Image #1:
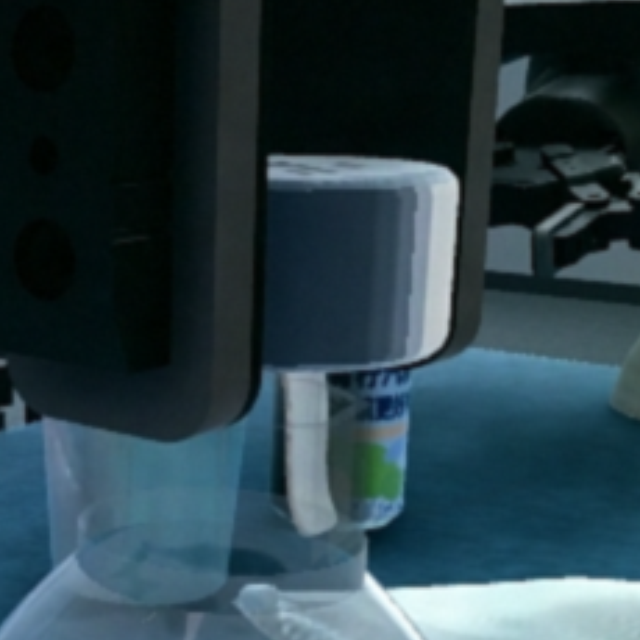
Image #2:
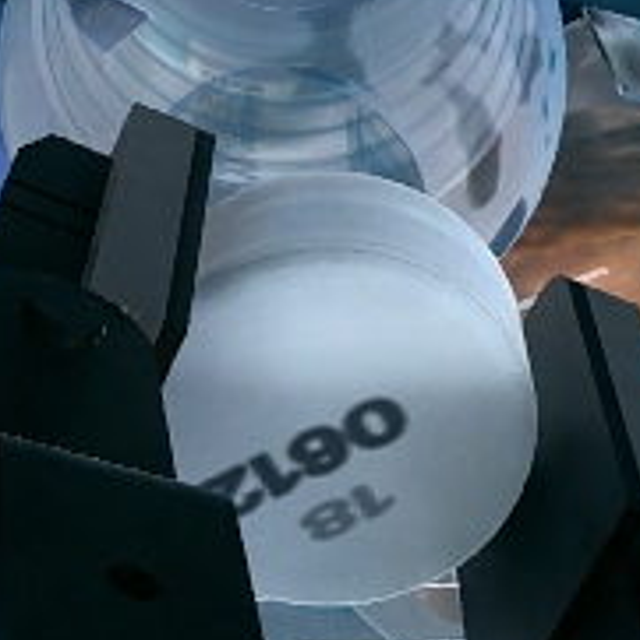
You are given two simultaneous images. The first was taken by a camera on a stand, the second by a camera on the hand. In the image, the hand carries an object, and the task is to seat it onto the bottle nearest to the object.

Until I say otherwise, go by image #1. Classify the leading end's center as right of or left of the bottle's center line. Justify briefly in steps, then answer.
Leading end at (267, 341), bottle at (224, 396)
Gap along the axis ≈ 4.6 mm
Pushed straight on, it lands at (265, 390)
Its miss has a component of 41.0 px right
Scale that way ≈ 11.27 px/mm
Offset = 41.0 / 11.27 = 3.6 mm
=> right
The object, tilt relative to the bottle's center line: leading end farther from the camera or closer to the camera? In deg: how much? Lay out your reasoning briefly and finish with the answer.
If it were straight, the object would be seen about 80° from end-on
It's seen about 79° from end-on
Its tail end leans 80 - 79 = 1° closer to the camera, so its leading end points farther from the camera
=> farther, 1 degree
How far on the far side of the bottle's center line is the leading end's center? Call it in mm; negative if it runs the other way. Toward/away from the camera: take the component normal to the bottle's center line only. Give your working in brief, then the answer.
Image #1: leading end at (267, 341), bottle at (224, 396)
Image #2: leading end at (327, 339), bottle at (277, 281)
Let g be the gap along the axis, d the offset away from image #1's camera, and s the offset to the right in image #1
s ≈ 3.6 mm
In image #1 it looks 5.2 mm out along the axis: 0.98 g + 0.22 d = 5.2
In image #2 it looks 4.1 mm across the axis (right is positive): 0.98 d + 0.21 s = 4.1
Solving: g = 4.5 mm, d = 3.4 mm
=> 3.4
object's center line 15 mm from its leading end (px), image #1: (275, 176)
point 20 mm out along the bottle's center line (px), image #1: (233, 174)
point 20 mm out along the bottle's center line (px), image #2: (274, 402)
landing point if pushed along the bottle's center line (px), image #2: (326, 313)
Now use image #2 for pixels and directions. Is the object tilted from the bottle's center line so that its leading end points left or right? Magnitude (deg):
0 degrees
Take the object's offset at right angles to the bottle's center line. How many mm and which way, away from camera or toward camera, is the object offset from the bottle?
3.0 mm away from the camera.
